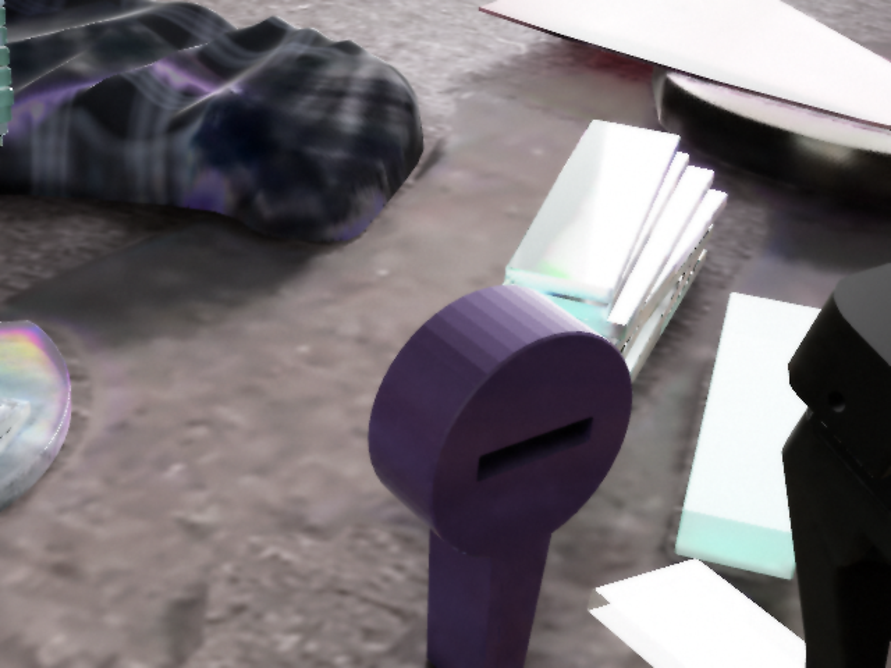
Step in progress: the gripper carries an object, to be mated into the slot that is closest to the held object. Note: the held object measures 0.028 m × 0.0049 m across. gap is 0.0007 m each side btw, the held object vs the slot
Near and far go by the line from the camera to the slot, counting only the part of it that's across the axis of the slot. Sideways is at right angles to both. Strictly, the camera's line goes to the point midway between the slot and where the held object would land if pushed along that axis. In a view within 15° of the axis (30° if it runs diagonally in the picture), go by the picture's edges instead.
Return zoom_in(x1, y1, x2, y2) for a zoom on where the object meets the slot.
zoom_in(440, 288, 820, 668)
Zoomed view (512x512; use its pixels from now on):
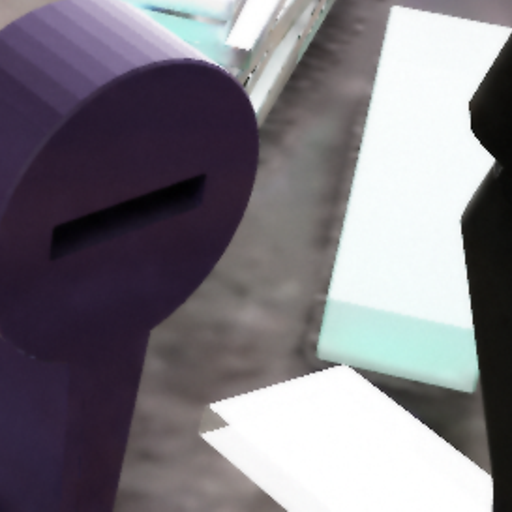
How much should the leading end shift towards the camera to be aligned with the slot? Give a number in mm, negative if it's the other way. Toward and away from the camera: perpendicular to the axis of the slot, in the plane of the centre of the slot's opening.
7
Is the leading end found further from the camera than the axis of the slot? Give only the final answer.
yes
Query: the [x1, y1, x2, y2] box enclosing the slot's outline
[49, 172, 206, 261]
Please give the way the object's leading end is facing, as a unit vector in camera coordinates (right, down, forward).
[-0.59, -0.44, 0.67]
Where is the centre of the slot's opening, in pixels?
(129, 216)
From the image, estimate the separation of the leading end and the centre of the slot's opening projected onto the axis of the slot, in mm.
34 mm
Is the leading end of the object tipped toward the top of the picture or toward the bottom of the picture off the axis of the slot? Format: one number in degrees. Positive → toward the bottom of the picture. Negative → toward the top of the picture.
0
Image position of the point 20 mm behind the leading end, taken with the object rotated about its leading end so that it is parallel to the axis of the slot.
(371, 480)
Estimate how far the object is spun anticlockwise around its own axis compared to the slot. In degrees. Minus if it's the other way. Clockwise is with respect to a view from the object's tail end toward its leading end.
-8
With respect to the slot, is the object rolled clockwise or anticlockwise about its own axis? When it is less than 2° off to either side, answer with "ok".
clockwise
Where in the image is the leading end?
(271, 397)
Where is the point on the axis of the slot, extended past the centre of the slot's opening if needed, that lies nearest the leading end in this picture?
(284, 340)
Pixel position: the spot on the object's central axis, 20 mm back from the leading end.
(372, 478)
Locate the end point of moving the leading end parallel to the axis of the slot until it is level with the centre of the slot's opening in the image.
(119, 270)
